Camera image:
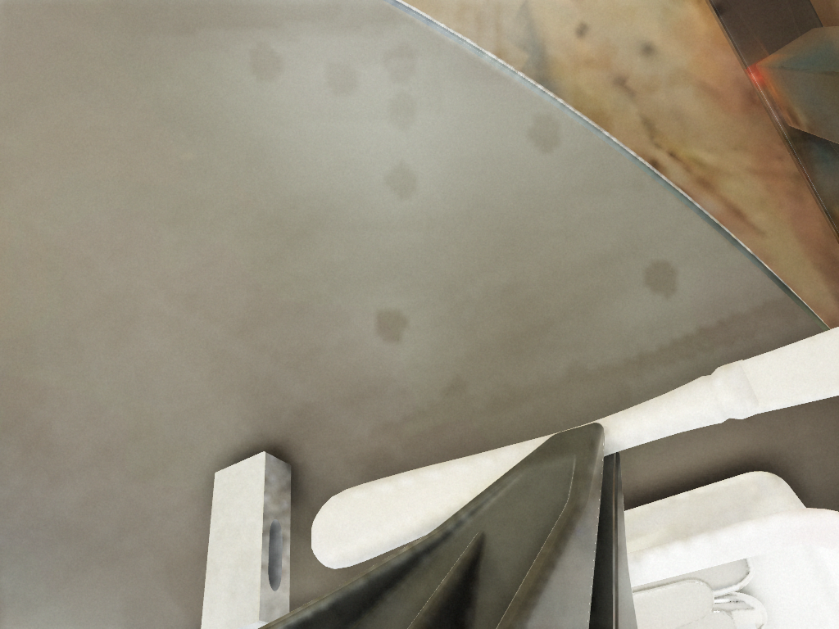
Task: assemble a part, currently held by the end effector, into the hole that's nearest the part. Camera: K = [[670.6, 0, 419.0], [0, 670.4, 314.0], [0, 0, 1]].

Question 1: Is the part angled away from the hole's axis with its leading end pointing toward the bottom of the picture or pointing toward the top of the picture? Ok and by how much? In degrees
0°
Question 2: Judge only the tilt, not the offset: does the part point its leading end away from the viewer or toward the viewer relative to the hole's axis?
away
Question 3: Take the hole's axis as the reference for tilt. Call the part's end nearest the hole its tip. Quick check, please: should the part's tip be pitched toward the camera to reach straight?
Yes
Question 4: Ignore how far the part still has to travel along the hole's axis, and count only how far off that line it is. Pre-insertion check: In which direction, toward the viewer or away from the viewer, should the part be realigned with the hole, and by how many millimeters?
Away from the viewer, 11 mm
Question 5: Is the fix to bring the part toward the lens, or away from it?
Away from the lens, 11 mm.
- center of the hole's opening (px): [275, 554]
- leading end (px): [312, 539]
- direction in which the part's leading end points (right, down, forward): [-0.83, 0.40, 0.38]
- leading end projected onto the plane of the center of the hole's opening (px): [252, 561]
